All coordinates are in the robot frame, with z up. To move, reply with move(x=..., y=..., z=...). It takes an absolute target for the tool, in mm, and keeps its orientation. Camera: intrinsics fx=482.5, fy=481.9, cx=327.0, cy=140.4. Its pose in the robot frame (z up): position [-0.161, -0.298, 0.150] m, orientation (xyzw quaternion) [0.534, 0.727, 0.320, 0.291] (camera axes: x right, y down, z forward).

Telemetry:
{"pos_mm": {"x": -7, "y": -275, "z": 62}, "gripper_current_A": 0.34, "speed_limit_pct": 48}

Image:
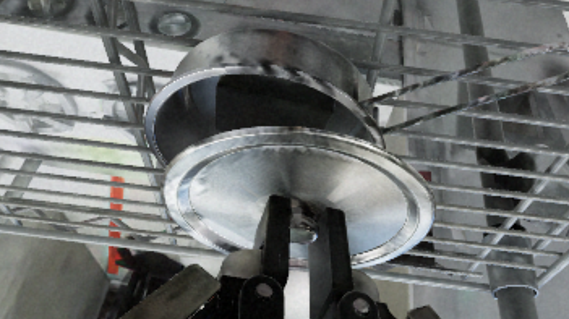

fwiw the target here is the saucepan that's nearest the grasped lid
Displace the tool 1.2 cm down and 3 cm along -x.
move(x=-37, y=-275, z=50)
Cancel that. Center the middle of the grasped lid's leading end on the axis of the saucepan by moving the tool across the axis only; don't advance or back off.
move(x=1, y=-291, z=62)
